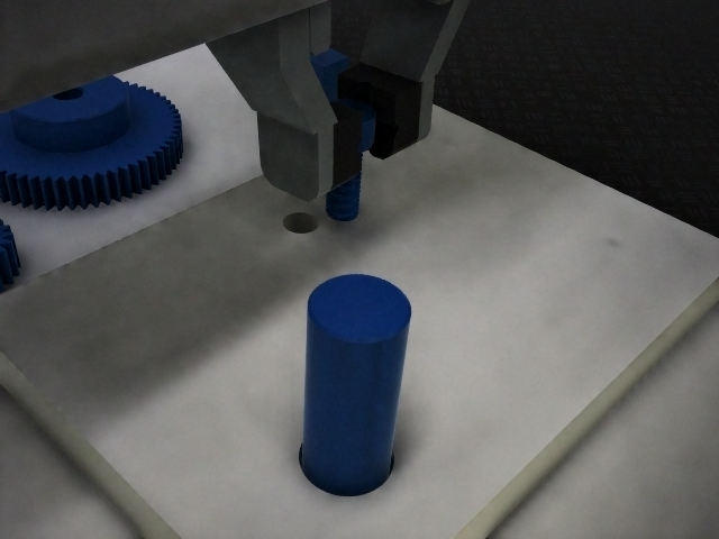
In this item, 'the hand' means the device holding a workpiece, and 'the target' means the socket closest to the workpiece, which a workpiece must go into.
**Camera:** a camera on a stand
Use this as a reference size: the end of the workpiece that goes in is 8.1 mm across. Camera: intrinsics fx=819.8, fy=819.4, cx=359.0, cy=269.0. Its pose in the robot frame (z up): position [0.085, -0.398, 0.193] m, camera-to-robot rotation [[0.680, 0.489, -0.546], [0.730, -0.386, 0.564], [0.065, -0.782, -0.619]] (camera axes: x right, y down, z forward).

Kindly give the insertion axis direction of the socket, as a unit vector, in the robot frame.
[0.00, 0.00, -1.00]
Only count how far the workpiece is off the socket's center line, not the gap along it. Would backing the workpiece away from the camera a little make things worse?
Yes
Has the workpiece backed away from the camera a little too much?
Yes
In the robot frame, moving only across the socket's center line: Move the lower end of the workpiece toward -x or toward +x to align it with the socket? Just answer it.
-x
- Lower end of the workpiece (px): [341, 212]
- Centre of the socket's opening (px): [300, 222]
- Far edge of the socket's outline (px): [301, 212]
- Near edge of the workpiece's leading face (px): [341, 221]
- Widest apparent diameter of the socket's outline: 36 px
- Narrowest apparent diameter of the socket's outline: 20 px
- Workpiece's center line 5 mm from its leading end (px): [342, 195]
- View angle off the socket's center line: 55°
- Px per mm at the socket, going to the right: 4.0
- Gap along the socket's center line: 2.9 mm
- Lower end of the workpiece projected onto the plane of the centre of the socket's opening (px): [341, 221]
